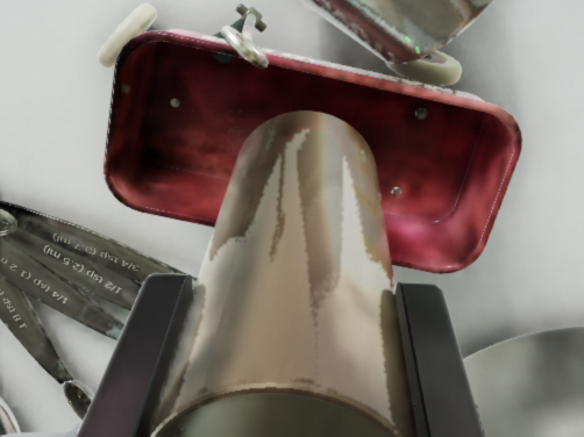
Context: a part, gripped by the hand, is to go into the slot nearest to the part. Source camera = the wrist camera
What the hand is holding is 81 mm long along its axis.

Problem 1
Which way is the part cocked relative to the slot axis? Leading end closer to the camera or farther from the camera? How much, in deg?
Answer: farther, 1°
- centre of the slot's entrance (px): (308, 161)
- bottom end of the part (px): (305, 175)
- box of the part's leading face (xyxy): [236, 109, 376, 236]
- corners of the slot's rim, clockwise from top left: (126, 32), (525, 121), (467, 275), (106, 199)
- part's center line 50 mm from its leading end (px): (294, 317)
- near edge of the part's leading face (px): (311, 109)
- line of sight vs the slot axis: 26°
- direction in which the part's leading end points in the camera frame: [0.04, -0.34, 0.94]
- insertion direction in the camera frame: [0.04, -0.35, 0.93]
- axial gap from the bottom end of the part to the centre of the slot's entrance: 7.7 mm
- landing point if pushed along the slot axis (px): (307, 161)
